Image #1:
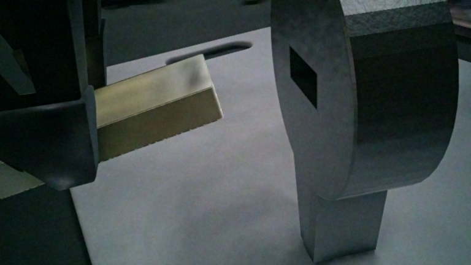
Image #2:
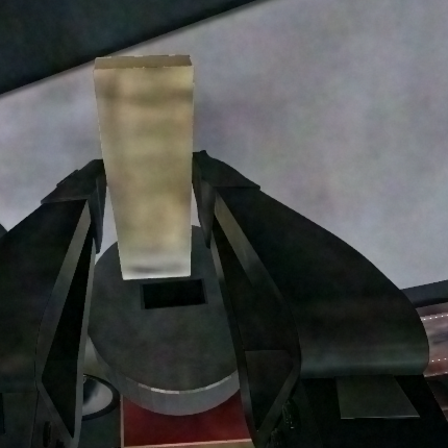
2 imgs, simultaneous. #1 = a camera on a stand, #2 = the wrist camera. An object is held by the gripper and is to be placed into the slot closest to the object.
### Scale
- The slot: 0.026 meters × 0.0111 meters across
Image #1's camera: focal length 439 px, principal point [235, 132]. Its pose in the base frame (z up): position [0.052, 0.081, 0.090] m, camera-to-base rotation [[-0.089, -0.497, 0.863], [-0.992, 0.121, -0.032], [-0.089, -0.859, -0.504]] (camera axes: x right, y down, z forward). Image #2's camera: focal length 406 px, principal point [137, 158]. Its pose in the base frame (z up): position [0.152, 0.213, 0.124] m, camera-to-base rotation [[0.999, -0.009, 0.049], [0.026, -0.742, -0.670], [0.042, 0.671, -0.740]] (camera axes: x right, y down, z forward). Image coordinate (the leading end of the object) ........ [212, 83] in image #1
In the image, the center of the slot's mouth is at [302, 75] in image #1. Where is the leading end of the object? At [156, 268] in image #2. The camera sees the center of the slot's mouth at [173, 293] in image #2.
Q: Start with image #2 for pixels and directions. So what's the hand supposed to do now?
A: Swing the object's rear end 11° to the near side, pivoting on its leading end. Shift the object 6 mm right and 5 mm to the far side. Then push it straight in.

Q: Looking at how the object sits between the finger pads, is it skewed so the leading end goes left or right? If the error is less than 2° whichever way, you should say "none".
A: none
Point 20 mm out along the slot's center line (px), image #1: [238, 86]
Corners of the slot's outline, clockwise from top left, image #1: [289, 45], [316, 74], [316, 110], [290, 77]
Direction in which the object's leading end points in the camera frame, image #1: [0.94, -0.33, 0.00]
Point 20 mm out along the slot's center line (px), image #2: [172, 267]
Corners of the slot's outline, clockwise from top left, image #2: [142, 284], [201, 279], [205, 303], [143, 308]
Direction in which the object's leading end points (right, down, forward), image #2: [0.07, 0.86, 0.51]
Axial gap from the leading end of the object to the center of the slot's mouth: 28 mm
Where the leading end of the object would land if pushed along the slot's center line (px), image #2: [158, 305]
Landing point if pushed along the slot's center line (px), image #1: [309, 68]

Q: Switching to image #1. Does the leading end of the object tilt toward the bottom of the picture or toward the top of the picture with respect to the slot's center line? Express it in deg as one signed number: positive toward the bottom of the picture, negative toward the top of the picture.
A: -10

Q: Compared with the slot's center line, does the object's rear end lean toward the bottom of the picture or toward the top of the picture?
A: Down

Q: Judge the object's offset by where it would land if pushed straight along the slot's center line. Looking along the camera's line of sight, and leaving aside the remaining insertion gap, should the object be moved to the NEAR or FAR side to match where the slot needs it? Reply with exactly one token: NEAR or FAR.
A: FAR

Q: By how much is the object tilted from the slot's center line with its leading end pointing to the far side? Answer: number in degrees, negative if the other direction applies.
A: -5
